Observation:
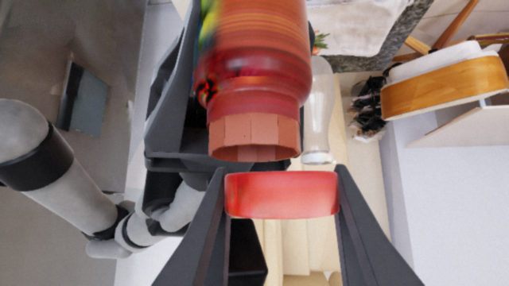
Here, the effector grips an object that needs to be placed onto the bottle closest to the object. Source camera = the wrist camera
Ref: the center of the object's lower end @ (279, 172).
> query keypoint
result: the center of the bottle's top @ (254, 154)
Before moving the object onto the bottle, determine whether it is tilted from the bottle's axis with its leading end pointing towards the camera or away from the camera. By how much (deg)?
6° towards

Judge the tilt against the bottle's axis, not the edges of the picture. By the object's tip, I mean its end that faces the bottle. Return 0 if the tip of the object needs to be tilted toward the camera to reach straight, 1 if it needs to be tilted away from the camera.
1

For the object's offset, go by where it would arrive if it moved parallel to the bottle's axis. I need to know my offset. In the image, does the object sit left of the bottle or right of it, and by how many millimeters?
Right of it, 11 mm

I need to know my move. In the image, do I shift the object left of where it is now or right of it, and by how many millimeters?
Left of it, 11 mm

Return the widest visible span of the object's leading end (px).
112

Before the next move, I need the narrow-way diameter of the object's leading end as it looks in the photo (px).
4

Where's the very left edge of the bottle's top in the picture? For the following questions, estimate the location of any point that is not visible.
(208, 155)

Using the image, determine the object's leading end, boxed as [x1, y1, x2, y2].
[225, 170, 337, 174]

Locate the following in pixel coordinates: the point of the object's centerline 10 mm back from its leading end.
(280, 196)

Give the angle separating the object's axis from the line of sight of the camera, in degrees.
88

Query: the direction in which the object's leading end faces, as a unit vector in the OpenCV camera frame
[-0.02, -0.99, 0.15]

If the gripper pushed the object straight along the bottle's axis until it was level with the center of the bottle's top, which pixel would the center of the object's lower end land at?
(279, 153)
